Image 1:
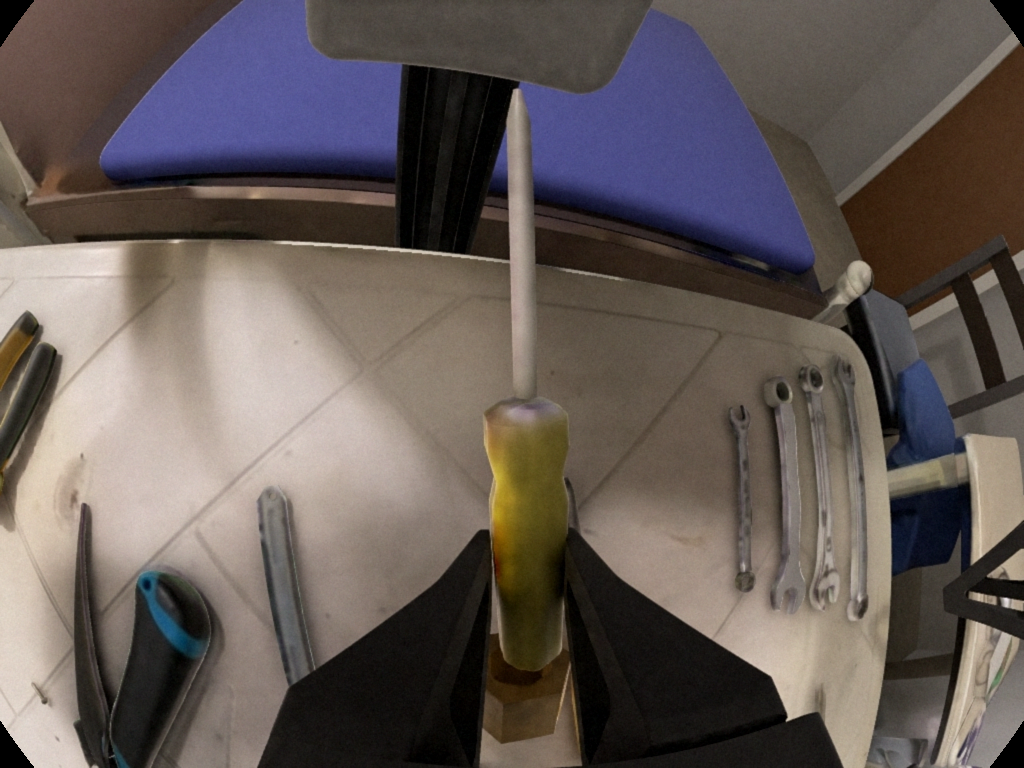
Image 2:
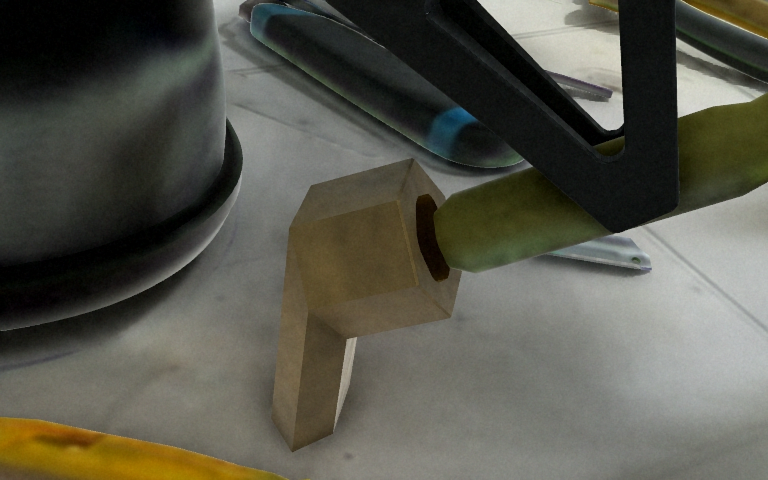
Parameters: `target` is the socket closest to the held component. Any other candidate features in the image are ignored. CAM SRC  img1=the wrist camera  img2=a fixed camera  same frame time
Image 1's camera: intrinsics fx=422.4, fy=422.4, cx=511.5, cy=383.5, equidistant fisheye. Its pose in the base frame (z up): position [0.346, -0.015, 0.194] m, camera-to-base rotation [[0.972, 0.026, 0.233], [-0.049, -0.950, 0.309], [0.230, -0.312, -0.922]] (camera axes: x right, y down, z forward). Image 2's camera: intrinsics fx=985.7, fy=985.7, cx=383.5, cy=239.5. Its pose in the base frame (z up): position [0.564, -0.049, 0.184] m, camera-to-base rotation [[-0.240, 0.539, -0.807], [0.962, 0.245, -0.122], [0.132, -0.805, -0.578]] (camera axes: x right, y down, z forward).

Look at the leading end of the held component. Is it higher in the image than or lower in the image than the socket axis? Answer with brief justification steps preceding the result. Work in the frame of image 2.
Leading end at [441, 240], socket at [433, 237]
Gap along the axis ≈ 2.9 mm
Pushed straight in, it lands at [429, 243]
Its miss has a component of 4.7 px toward the bottom of the picture
Scale that way ≈ 4.4 px/mm
Offset = 4.7 / 4.4 = 1.1 mm
So: lower

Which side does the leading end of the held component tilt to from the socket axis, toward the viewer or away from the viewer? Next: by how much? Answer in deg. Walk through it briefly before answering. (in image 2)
If it were straight, the held component would be seen about 72° from end-on
It's seen about 75° from end-on
Its back end leans 75 - 72 = 3° away from the viewer, so its leading end points toward the viewer
So: 3° toward

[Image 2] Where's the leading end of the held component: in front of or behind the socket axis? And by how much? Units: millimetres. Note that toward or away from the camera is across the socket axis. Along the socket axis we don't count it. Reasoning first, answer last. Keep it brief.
Image 2: leading end at [441, 240], socket at [433, 237]
Image 1: leading end at [531, 657], socket at [519, 663]
Let g be the gap along the axis, d the offset away from image 2's camera, and s the offset downward in image 2
s ≈ 1.1 mm
In image 2 it looks 1.6 mm out along the axis: 0.95 g + 0.32 d = 1.6
In image 1 it looks 3.6 mm across the axis (right is positive): -0.98 d + 0.2 s = 3.6
Solving: g = 2.8 mm, d = -3.4 mm
So: 3.4 mm in front

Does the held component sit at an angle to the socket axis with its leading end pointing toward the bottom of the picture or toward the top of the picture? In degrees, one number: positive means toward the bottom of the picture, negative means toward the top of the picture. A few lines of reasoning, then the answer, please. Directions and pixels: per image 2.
Leading end at [441, 240]
50 mm back along its center line: [663, 172]
If it were straight, that would be at [666, 187]
The difference has a component of 15.1 px toward the top of the picture
At about 4.83 px/mm, that's 15.1 / 4.83 = 3.1 mm
Its back end leans asin(3.1 / 50) = 4° that way, so its leading end points toward the bottom of the picture
So: 4
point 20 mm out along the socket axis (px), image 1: [522, 623]
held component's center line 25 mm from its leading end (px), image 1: [530, 607]
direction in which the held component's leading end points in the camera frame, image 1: [0.03, 0.97, 0.26]
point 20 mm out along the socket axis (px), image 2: [516, 217]
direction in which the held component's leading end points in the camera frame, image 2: [-0.91, 0.28, 0.32]
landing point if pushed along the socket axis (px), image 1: [530, 663]

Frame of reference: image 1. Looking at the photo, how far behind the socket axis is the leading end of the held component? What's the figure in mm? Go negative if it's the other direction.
0.4
